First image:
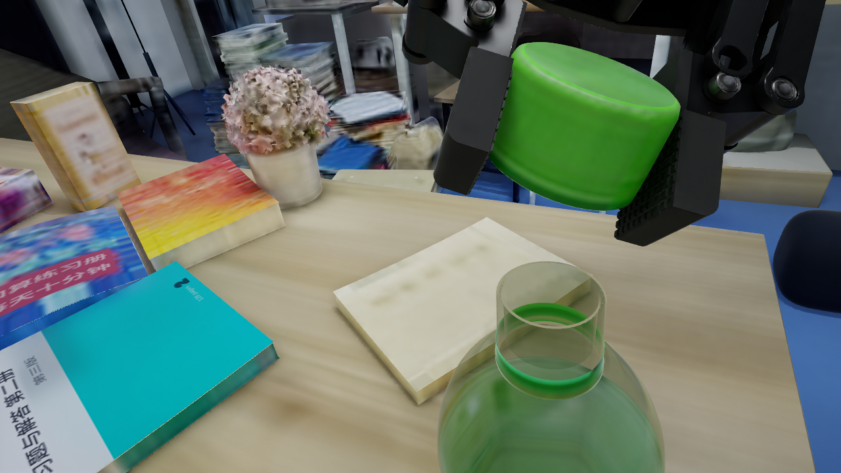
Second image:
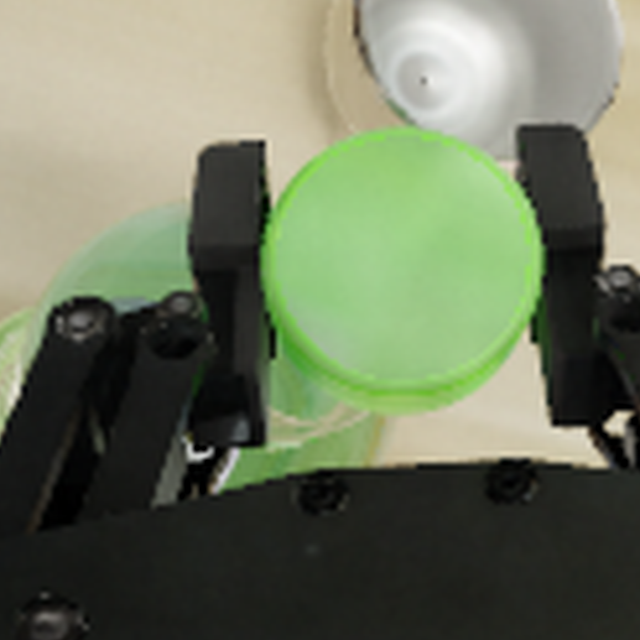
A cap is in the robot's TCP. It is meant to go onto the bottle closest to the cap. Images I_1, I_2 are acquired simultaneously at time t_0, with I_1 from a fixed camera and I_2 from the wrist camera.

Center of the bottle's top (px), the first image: [550, 293]
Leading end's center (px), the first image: [557, 163]
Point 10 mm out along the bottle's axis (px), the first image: [552, 258]
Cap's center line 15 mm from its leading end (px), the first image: [593, 88]
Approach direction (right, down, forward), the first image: [0.10, 0.83, 0.55]
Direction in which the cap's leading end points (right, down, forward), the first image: [-0.24, 0.76, 0.60]
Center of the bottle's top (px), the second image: [311, 342]
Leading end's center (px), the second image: [399, 286]
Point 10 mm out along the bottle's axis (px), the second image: [333, 331]
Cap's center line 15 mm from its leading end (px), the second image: [398, 259]
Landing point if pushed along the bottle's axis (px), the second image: [314, 330]
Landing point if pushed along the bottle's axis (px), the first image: [548, 297]
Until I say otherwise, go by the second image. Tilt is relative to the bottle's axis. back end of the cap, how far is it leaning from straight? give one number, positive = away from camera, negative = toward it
-18°
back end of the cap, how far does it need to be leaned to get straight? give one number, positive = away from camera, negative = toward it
+18°
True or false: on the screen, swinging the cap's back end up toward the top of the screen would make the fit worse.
True
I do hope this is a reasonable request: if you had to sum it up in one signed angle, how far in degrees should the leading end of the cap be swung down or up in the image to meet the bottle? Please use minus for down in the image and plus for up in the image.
+10°
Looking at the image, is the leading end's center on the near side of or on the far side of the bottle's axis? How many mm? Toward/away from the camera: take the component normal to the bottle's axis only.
Far side, 1.1 mm
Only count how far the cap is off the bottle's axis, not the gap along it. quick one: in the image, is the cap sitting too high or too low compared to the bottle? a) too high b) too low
a
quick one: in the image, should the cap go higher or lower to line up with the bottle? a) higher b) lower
b
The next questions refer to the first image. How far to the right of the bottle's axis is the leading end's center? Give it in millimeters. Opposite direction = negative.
-0.3
